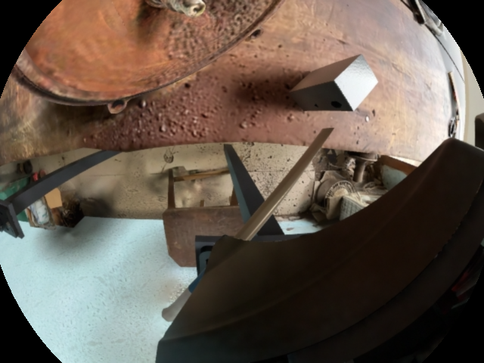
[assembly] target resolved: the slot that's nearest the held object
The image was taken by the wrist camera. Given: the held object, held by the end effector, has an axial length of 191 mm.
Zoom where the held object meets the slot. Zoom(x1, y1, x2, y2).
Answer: zoom(270, 80, 370, 180)
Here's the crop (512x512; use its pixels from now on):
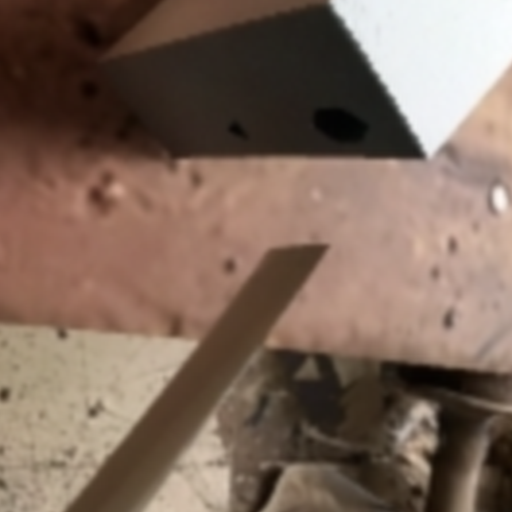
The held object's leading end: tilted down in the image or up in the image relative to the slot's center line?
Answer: up
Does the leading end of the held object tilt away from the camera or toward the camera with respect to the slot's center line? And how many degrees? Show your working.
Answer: If it were straight, the held object would be seen about 67° from end-on
It's seen about 56° from end-on
Its rear end leans 67 - 56 = 11° toward the camera, so its leading end points away from the camera
So: away, 11°
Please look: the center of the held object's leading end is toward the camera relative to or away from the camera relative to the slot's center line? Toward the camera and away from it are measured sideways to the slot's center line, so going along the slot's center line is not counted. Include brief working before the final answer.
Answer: Leading end at [298, 246], slot at [339, 125]
Gap along the axis ≈ 18.4 mm
Pushed straight in, it lands at [371, 167]
Its miss has a component of 7.3 px away from the camera
Scale that way ≈ 3.24 px/mm
Offset = 7.3 / 3.24 = 2.3 mm
So: away
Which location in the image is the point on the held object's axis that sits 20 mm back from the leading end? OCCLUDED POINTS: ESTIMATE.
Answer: [228, 346]
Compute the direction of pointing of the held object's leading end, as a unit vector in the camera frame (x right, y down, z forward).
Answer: [0.64, -0.77, 0.06]
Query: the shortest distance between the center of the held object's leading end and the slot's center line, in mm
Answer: 7.9 mm
